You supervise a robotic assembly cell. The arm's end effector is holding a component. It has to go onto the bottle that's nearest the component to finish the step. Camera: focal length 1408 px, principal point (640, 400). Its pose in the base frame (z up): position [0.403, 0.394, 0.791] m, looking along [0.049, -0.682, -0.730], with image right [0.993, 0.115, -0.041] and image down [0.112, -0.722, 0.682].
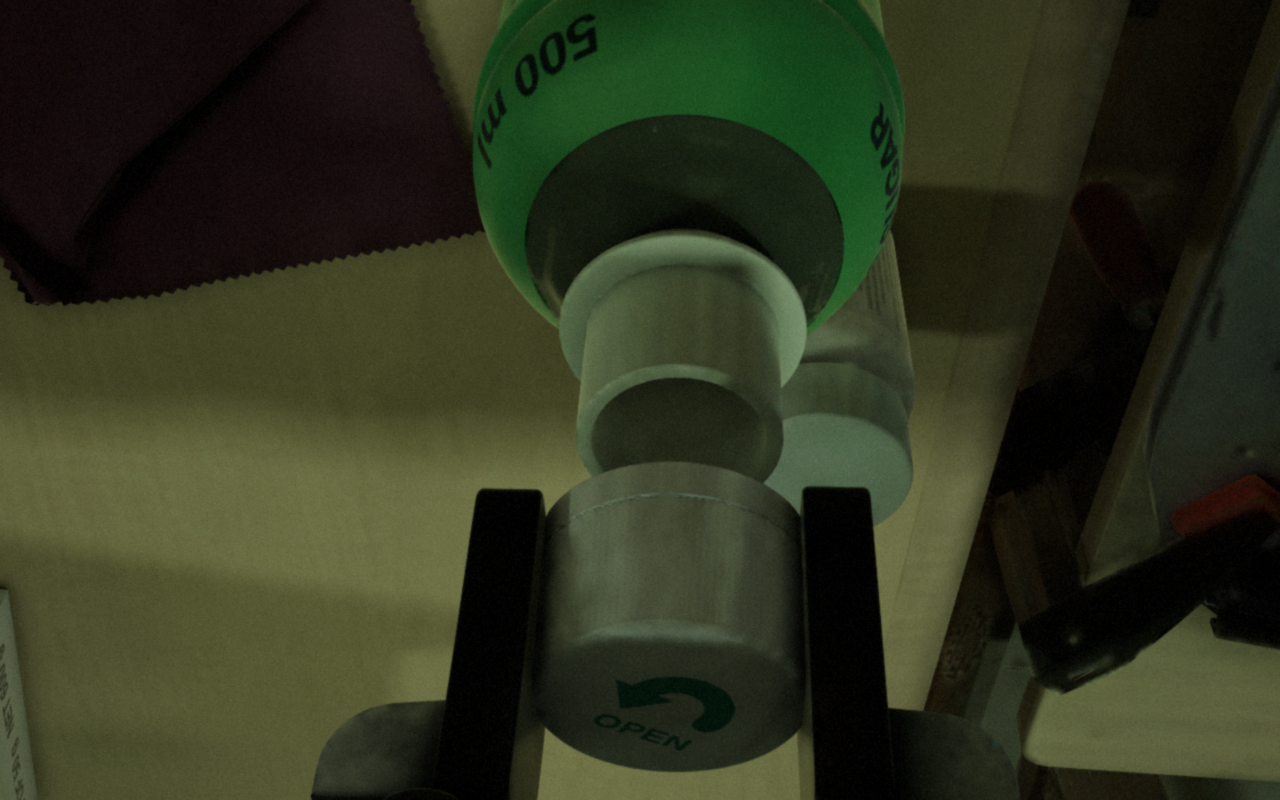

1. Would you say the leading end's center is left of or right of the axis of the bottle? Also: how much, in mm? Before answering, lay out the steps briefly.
Leading end at (674, 547), bottle at (679, 443)
Gap along the axis ≈ 15.0 mm
Pushed straight on, it lands at (677, 453)
Its miss has a component of 1.5 px left
Scale that way ≈ 8.24 px/mm
Offset = 1.5 / 8.24 = 0.2 mm
Answer: 0.2 mm left

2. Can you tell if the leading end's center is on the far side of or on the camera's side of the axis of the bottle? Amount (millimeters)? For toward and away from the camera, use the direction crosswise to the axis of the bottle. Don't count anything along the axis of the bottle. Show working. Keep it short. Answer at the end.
Leading end at (674, 547), bottle at (679, 443)
Gap along the axis ≈ 15.0 mm
Pushed straight on, it lands at (677, 453)
Its miss has a component of 10.0 px away from the camera
Scale that way ≈ 5.82 px/mm
Offset = 10.0 / 5.82 = 1.7 mm
Answer: 1.7 mm to the far side

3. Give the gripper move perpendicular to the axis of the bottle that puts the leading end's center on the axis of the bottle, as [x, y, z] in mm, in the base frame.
[0.0, 1.7, 0.0]

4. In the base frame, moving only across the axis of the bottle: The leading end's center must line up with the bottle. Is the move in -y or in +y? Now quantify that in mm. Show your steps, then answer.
Move right ≈ 0.2 mm, along [0.99, 0.11, 0.00]
Move away from the camera ≈ -1.7 mm, along [0.11, -0.99, 0.00]
y: 0.2 × 0.11 + -1.7 × -0.99 = 1.7 mm
Answer: 1.7 mm +y

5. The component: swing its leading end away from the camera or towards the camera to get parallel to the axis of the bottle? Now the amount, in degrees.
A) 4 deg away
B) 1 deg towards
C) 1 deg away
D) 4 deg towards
A

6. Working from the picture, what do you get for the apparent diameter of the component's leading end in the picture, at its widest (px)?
269

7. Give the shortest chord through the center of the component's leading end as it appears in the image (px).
161

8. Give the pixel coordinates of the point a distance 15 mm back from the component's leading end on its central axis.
(671, 660)

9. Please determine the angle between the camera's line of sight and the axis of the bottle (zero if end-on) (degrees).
45

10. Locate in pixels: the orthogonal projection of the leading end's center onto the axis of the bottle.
(676, 537)
